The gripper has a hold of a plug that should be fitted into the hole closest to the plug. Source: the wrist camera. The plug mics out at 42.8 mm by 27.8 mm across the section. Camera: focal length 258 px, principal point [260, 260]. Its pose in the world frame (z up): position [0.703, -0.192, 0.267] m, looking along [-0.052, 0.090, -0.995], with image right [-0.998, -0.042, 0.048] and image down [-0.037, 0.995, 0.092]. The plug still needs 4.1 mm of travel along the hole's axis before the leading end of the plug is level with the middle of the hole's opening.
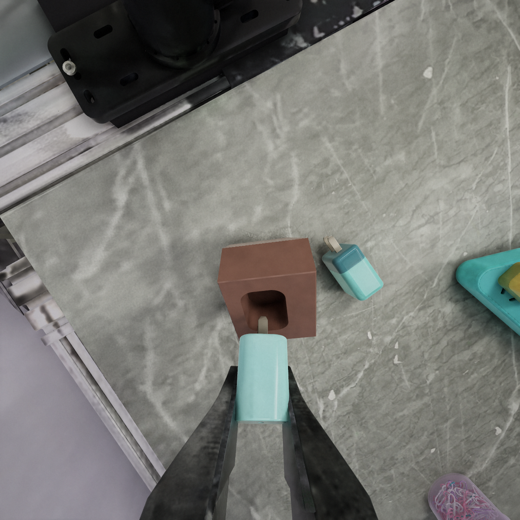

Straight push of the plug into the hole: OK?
Not yet. Tilt the plug's back end 2 degrees right and 14 degrees to the near side, pivoting on its leading end. Twist it 11 degrees counterclockwise, as seen from its back end. Shift the plug 2.2 mm right and 2.5 mm to the near side. Then guide it straight in.
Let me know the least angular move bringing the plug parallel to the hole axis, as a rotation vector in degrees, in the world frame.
[14, -1, 1]
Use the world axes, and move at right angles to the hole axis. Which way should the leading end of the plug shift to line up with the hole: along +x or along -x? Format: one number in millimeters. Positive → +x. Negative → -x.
-2.0
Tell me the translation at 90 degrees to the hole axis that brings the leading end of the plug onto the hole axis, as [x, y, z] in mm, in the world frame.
[-2.0, -2.1, 1.6]
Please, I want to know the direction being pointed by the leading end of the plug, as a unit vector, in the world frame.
[-0.02, -0.77, -0.63]
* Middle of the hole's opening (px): [265, 312]
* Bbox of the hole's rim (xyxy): [240, 290, 288, 331]
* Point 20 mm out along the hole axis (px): [266, 339]
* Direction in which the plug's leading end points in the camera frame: [0.02, -0.83, 0.56]
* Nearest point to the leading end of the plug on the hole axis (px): [265, 317]
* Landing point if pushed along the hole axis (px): [262, 314]
